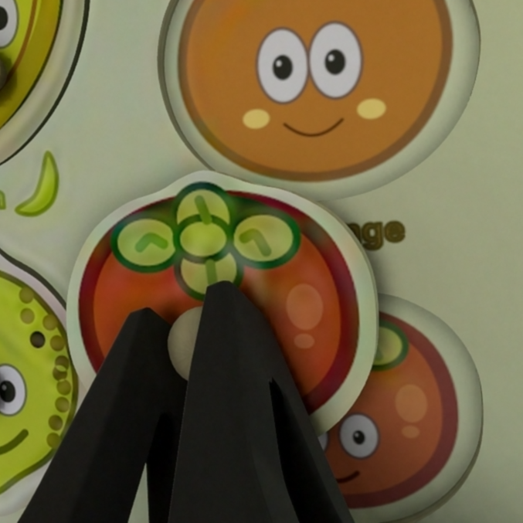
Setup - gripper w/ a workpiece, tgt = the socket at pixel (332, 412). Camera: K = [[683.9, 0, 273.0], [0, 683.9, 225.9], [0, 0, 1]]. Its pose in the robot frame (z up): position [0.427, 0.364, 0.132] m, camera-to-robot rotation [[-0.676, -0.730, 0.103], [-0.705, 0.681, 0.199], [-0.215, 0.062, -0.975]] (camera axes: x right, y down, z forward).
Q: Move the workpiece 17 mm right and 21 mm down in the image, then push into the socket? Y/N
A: No. Tilt the workpiece's back end 2° right, pivoting on its leading end. Then make that move, and slide it straight in.

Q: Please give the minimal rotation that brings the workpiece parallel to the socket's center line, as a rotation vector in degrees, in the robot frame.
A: [2, -1, 0]

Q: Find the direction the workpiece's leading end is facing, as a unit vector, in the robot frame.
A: [-0.02, -0.03, -1.00]

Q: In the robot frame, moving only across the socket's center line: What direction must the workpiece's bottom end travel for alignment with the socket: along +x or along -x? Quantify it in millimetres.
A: -x, 27 mm

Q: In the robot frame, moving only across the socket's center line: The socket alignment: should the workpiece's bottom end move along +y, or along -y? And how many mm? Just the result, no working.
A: +y, 2 mm
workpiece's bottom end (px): (218, 314)
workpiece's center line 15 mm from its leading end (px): (185, 334)
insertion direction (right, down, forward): [0.22, -0.06, 0.97]
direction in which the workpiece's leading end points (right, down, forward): [0.25, -0.07, 0.97]
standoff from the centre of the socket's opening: 16 mm
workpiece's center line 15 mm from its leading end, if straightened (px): (188, 333)
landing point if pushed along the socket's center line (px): (243, 298)
